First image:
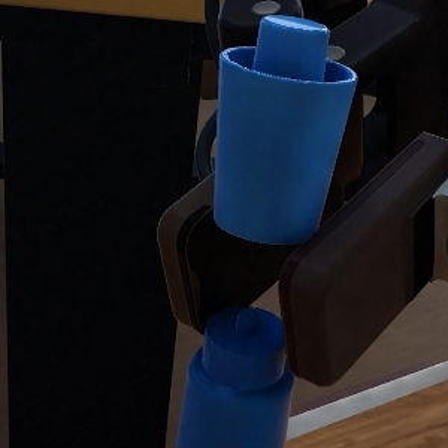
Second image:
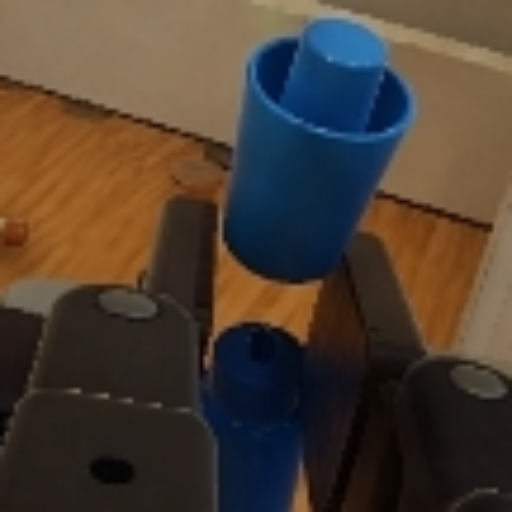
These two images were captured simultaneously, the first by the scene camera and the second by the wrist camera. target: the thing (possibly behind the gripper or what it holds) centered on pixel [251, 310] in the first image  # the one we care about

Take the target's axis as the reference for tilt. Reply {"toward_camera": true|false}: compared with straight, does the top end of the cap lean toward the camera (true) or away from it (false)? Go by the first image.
{"toward_camera": false}
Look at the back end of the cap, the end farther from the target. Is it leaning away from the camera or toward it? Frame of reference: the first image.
Away
